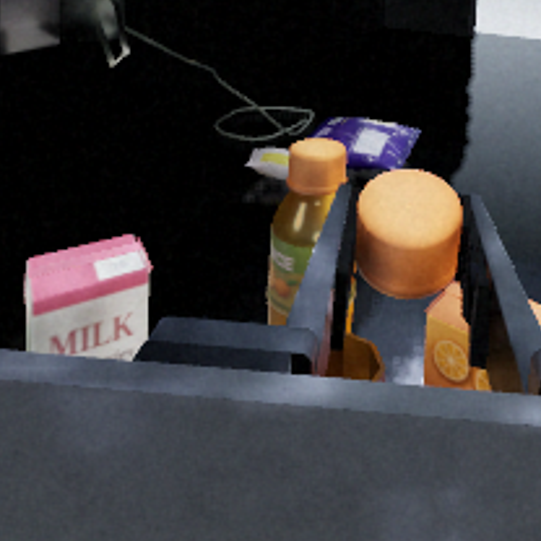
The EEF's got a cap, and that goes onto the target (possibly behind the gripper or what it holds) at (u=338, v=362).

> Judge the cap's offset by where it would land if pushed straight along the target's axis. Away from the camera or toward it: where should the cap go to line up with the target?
Toward it
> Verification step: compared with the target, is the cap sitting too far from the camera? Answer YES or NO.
YES
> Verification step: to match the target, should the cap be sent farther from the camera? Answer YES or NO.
NO
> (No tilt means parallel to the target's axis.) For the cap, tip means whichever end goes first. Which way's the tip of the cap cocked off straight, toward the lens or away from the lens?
Away
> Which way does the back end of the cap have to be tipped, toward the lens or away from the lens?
Away from the lens
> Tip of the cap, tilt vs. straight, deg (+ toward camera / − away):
-19°
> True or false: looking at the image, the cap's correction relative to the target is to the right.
False
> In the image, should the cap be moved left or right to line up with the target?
Left
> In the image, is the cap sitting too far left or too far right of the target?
Right
